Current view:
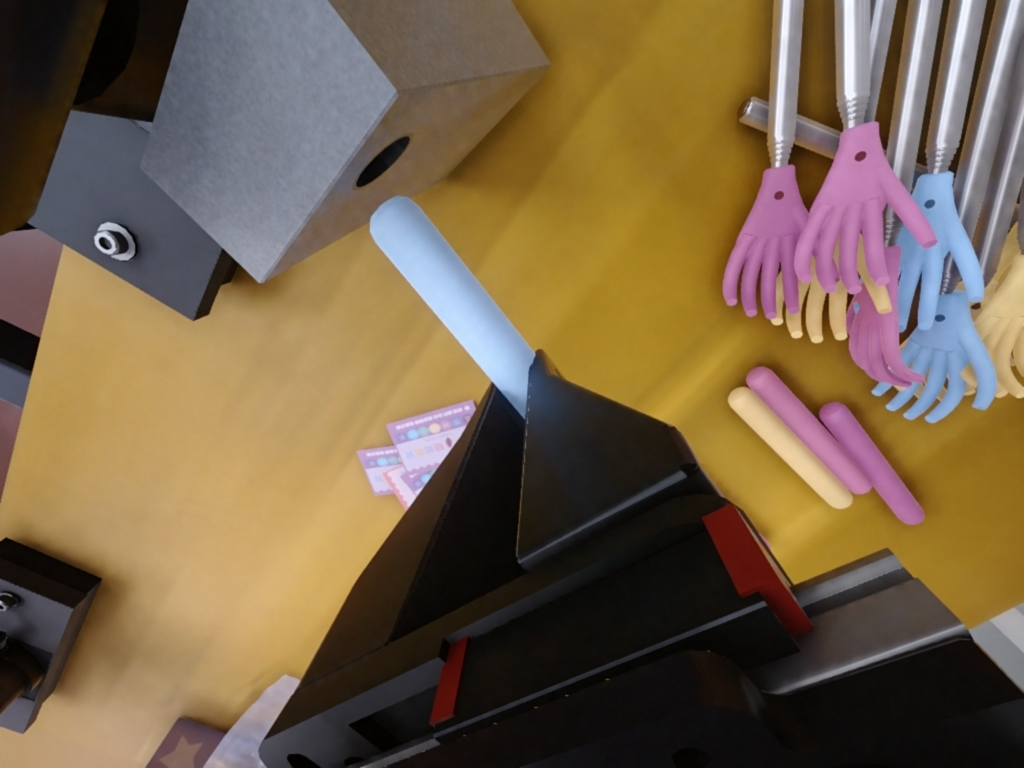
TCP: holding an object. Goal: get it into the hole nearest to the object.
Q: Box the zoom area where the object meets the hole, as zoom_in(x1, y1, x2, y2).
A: zoom_in(230, 110, 550, 430)
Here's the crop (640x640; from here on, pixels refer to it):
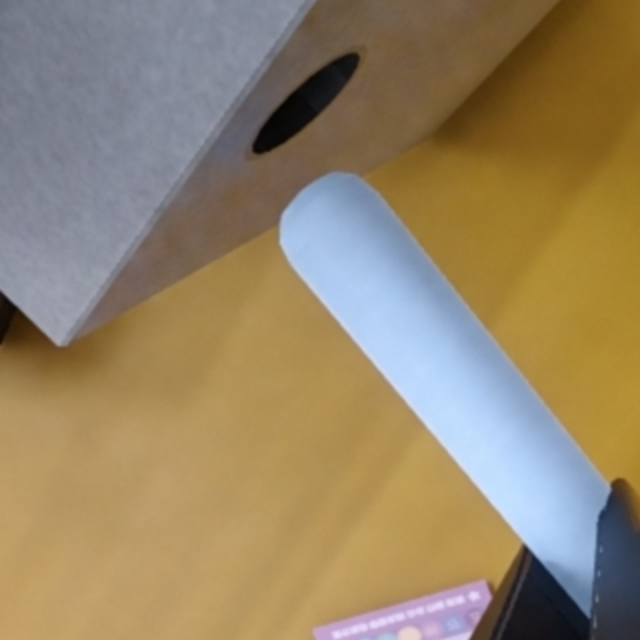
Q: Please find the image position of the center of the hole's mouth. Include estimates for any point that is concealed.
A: x=306, y=104
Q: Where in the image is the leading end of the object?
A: x=305, y=191
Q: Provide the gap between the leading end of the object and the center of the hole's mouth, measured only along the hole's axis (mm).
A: 6.5 mm
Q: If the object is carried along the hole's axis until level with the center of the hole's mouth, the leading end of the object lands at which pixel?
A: x=264, y=143
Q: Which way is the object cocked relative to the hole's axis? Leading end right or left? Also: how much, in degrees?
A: right, 1 degree
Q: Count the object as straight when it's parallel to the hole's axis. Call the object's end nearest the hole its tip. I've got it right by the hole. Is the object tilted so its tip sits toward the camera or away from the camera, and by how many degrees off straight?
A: Tip away from the camera, 3°
